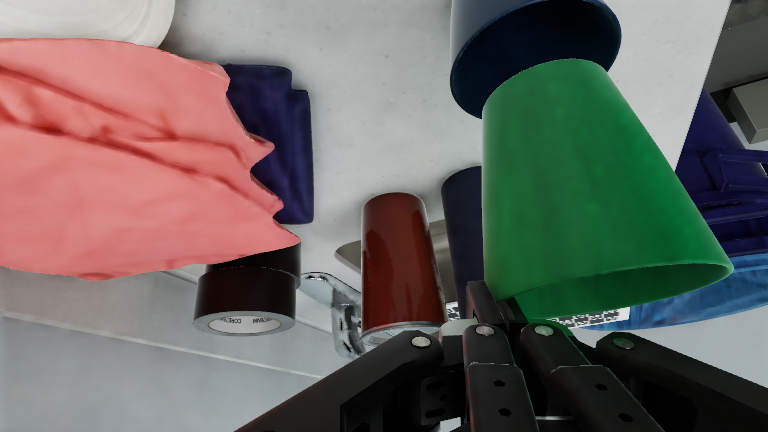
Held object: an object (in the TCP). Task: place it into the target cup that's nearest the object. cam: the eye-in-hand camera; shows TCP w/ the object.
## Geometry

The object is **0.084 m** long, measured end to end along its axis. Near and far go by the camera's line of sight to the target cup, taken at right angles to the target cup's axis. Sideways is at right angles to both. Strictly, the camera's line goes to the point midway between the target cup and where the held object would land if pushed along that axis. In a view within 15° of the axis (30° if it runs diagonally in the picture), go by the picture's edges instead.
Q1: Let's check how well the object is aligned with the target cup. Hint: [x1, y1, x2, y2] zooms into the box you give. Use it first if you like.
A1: [310, 0, 710, 400]
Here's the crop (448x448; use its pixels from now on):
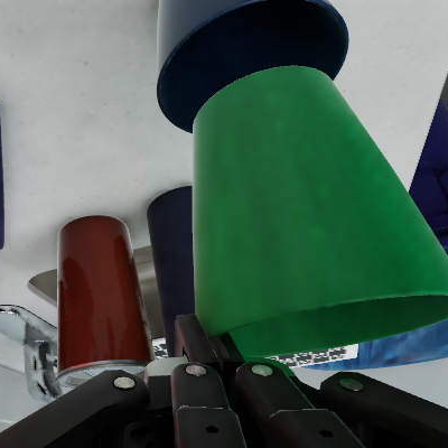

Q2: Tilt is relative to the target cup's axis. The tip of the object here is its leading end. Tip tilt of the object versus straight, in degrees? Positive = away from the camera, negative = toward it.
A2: -5°

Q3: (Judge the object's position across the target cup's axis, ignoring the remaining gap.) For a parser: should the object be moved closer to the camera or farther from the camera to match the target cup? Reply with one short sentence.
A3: It should be moved farther from the camera.

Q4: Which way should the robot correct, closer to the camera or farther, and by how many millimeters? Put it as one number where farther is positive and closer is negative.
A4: +16.2 mm

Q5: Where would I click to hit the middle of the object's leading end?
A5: (260, 114)

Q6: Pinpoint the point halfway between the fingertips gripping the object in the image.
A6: (195, 339)

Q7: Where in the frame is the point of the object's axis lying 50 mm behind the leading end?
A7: (295, 234)

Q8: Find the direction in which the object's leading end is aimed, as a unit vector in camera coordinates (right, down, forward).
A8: [-0.10, -0.92, 0.39]

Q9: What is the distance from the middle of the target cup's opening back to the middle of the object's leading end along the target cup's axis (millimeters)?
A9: 33.1 mm

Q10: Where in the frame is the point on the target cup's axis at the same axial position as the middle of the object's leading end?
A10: (267, 137)

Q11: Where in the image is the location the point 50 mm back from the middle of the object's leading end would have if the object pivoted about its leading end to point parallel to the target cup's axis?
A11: (296, 229)

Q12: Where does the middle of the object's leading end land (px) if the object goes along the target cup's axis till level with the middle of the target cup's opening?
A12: (241, 52)

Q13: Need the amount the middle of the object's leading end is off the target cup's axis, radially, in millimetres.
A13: 16.2 mm
